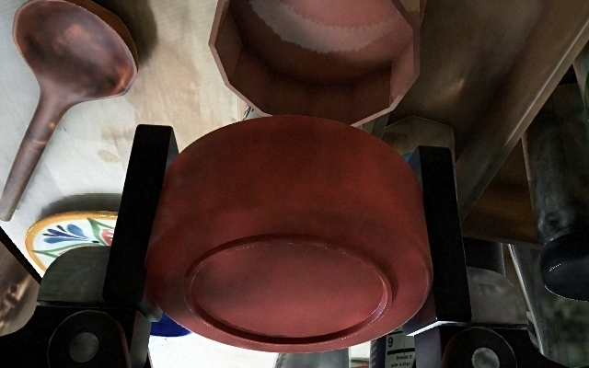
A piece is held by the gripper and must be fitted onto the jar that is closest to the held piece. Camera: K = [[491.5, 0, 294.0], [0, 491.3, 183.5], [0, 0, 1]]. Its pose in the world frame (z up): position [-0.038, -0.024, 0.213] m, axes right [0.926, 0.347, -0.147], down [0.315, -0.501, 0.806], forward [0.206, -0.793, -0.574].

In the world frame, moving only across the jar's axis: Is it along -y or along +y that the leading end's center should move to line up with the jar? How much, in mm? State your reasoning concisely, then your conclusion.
Move right ≈ -1.4 mm, along [0.97, 0.25, 0.00]
Move farther from the camera ≈ -14.3 mm, along [0.25, -0.97, 0.00]
y: -1.4 × 0.25 + -14.3 × -0.97 = 13.5 mm
Answer: +y, 13.5 mm

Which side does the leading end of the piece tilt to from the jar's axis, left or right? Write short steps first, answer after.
Leading end at x=290, y=215
20 mm back along its center line: x=288, y=297
If it were straight, that would be at x=275, y=301
The difference has a component of 12.2 px right
At about 5.2 px/mm, that's 12.2 / 5.2 = 2.3 mm
Its back end leans asin(2.3 / 20) = 7° that way, so its leading end points left
Answer: left

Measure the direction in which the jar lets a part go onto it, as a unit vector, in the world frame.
[0.00, 0.00, -1.00]

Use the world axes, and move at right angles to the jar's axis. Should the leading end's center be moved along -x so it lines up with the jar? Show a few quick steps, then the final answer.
Move right ≈ -1.4 mm, along [0.97, 0.25, 0.00]
Move farther from the camera ≈ -14.3 mm, along [0.25, -0.97, 0.00]
x: -1.4 × 0.97 + -14.3 × 0.25 = -4.9 mm
Answer: yes

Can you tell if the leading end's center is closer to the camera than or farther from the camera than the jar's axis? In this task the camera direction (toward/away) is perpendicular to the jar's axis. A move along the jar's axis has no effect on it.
farther

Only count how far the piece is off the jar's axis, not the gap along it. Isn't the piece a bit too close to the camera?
No

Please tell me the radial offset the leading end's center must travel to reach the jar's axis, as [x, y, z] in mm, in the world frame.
[-4.9, 13.5, 0.0]

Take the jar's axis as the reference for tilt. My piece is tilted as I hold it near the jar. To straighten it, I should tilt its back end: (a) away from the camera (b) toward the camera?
a

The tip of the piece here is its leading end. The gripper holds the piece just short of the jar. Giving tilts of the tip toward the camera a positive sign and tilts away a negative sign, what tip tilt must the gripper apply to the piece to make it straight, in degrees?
+8°
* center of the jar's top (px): x=313, y=59
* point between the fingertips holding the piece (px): x=293, y=143
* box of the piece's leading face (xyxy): [159, 115, 422, 283]
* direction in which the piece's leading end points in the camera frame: [0.01, -0.74, 0.68]
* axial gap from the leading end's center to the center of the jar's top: 34.5 mm
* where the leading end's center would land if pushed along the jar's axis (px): x=310, y=102
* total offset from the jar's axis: 14.4 mm
